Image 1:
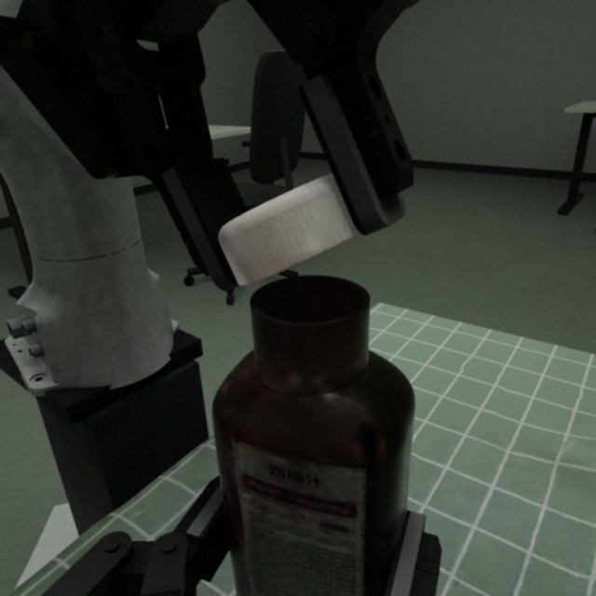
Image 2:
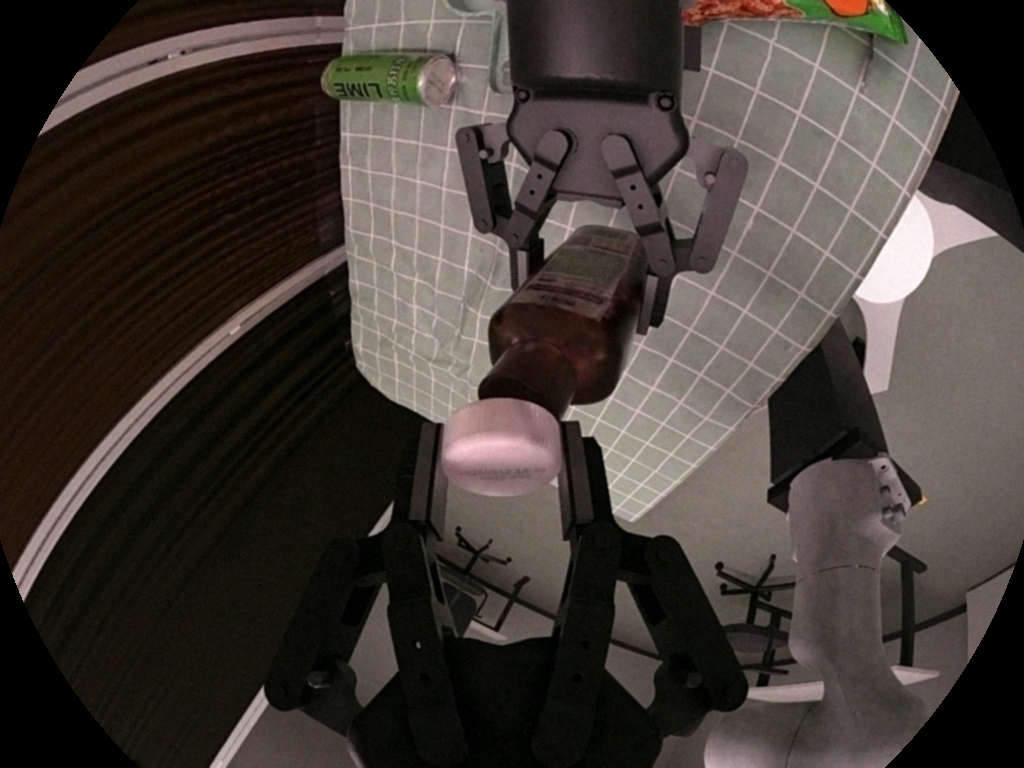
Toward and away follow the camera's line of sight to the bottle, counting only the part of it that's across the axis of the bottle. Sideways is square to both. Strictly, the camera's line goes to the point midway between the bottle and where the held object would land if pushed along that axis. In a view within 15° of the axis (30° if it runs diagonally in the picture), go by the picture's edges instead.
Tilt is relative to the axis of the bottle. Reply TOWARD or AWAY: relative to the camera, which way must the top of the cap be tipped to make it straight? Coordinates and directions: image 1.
TOWARD

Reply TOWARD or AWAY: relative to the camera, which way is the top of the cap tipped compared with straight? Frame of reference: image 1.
AWAY

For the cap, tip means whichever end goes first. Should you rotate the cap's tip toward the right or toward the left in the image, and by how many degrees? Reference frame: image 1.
Toward the left, 23°
